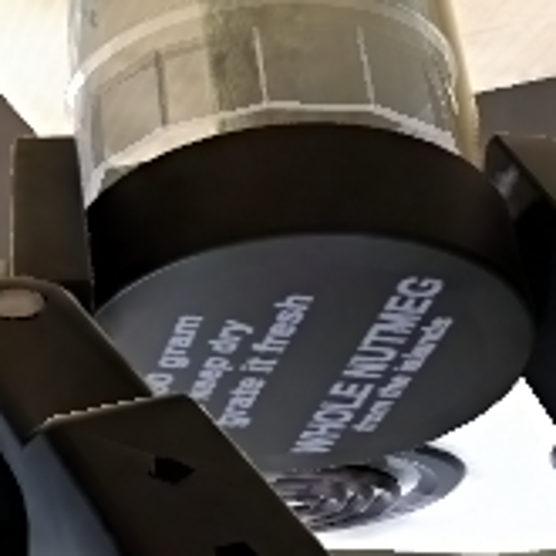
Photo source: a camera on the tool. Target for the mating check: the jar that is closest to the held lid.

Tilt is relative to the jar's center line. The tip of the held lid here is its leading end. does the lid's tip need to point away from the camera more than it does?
no

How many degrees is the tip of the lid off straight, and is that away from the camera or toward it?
11.0°, away from the camera

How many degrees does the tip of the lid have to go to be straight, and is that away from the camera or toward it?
11.0°, toward the camera
